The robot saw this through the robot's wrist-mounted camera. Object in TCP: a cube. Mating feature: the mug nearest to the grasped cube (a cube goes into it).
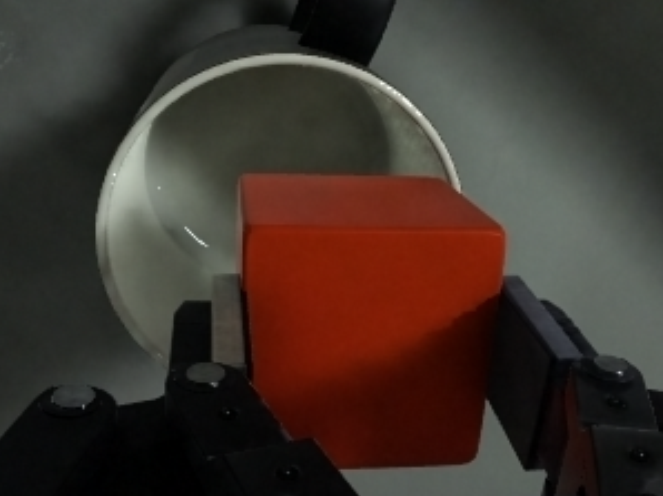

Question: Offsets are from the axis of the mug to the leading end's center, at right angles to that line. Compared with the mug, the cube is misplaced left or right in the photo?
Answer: Right

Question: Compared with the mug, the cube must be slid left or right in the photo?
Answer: Left

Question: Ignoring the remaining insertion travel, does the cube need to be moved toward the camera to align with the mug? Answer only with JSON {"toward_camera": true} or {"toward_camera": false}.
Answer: {"toward_camera": true}

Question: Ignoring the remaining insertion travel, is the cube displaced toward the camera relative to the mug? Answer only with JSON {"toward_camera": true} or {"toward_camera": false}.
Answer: {"toward_camera": false}

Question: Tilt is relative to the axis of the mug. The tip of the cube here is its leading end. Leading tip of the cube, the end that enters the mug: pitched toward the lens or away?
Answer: Away

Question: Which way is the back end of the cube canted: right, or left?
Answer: It's canted right.
